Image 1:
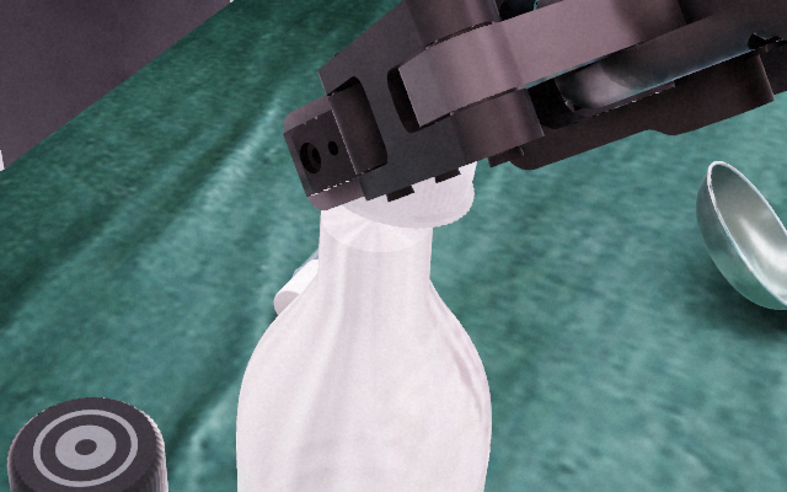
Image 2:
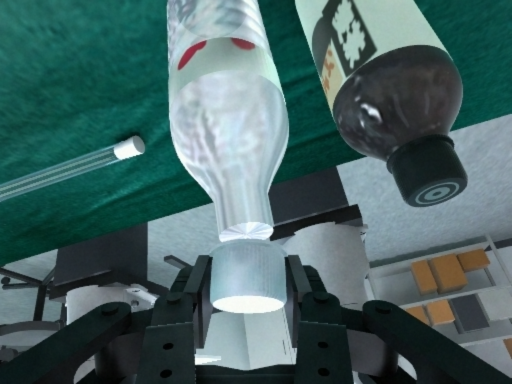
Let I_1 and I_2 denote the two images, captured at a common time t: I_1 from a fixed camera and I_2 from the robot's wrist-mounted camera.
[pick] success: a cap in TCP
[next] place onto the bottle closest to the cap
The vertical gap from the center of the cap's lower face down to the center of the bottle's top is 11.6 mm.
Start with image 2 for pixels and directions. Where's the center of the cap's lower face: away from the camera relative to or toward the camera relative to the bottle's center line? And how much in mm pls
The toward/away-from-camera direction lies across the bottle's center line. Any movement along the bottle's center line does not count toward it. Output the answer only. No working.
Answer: Toward, 5.3 mm

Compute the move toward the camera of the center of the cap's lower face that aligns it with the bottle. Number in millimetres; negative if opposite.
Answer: -5.3

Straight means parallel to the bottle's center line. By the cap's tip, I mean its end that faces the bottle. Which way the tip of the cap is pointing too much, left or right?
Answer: It points too much to the right.

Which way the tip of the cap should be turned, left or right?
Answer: It should be turned to the left.

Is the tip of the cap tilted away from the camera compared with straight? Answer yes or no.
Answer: yes

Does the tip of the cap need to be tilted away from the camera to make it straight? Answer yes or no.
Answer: no
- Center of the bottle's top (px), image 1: [377, 215]
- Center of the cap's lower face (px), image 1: [397, 184]
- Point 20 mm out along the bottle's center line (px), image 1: [380, 143]
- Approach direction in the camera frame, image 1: [-0.05, 0.78, 0.63]
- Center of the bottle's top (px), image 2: [246, 234]
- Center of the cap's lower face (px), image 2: [248, 254]
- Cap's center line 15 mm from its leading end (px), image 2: [248, 288]
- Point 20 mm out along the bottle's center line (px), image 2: [252, 276]
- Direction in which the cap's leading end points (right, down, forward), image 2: [0.00, -0.85, 0.53]
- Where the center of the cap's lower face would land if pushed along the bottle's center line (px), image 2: [245, 230]
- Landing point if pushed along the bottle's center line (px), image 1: [394, 225]

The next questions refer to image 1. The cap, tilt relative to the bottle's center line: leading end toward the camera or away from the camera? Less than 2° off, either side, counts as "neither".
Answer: Toward

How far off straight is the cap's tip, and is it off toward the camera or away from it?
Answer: 4.8°, toward the camera

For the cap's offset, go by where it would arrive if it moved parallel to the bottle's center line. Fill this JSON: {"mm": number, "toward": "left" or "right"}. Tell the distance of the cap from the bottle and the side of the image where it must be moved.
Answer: {"mm": 4.1, "toward": "left"}

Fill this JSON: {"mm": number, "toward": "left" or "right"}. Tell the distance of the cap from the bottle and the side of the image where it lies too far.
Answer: {"mm": 4.1, "toward": "right"}
